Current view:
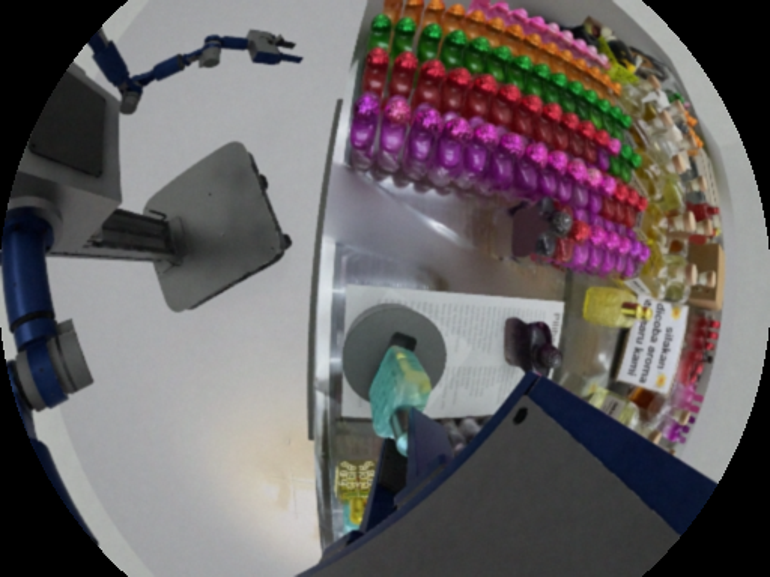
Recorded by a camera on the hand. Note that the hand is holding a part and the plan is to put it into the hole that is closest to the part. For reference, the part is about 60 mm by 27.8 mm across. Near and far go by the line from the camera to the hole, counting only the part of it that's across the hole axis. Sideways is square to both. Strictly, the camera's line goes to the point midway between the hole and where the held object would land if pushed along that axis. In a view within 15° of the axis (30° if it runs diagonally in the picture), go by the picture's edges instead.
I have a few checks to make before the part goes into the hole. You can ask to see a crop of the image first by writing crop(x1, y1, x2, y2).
crop(280, 300, 440, 460)
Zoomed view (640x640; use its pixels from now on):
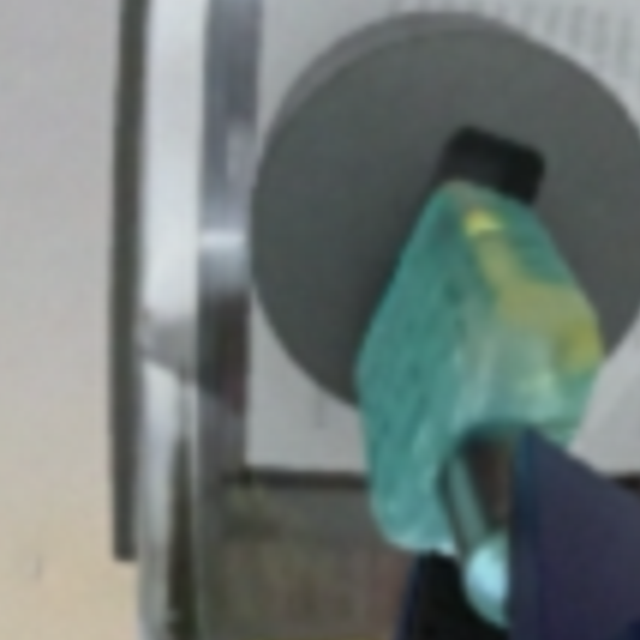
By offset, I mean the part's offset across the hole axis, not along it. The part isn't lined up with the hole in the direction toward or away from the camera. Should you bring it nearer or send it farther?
Nearer
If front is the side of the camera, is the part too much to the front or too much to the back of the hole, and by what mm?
Too much to the back, 3.6 mm.
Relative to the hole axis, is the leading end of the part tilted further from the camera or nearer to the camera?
nearer
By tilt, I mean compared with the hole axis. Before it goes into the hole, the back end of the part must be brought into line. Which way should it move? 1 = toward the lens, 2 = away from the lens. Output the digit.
1
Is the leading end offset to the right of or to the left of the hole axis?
left
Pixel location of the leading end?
[443, 296]
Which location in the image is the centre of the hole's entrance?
[461, 242]
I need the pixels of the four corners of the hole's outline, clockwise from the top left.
[455, 119], [553, 156], [466, 357], [369, 325]
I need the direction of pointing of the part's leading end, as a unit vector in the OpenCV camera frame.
[-0.11, -0.12, 0.99]
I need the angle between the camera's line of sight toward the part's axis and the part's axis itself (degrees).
26.6 degrees
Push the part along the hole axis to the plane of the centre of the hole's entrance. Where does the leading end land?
[433, 267]
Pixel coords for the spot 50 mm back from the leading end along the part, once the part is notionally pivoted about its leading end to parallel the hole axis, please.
[472, 382]
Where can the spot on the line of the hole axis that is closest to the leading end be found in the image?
[473, 270]
